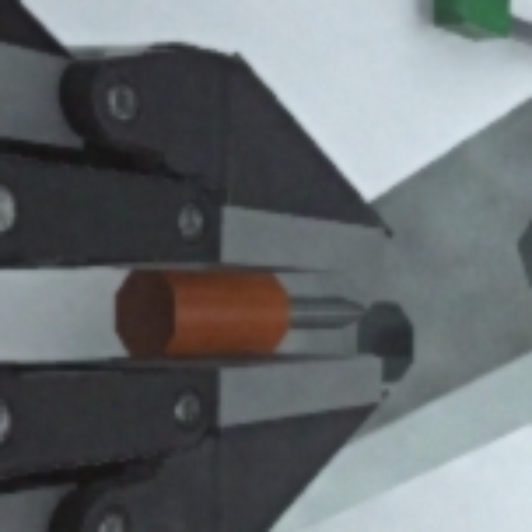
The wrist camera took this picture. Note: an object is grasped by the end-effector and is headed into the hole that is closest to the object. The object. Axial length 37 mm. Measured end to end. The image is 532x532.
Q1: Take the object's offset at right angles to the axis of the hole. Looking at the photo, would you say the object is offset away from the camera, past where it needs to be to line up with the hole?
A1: No
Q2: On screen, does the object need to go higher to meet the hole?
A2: No
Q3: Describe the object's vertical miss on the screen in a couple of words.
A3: Too far up
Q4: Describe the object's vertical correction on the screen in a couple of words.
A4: Move it down
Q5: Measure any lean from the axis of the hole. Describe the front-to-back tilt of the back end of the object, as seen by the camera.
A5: Leaning toward the camera
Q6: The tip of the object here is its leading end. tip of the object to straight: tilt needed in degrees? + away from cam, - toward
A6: -3.4°
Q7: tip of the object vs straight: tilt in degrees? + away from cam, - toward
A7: +3.4°
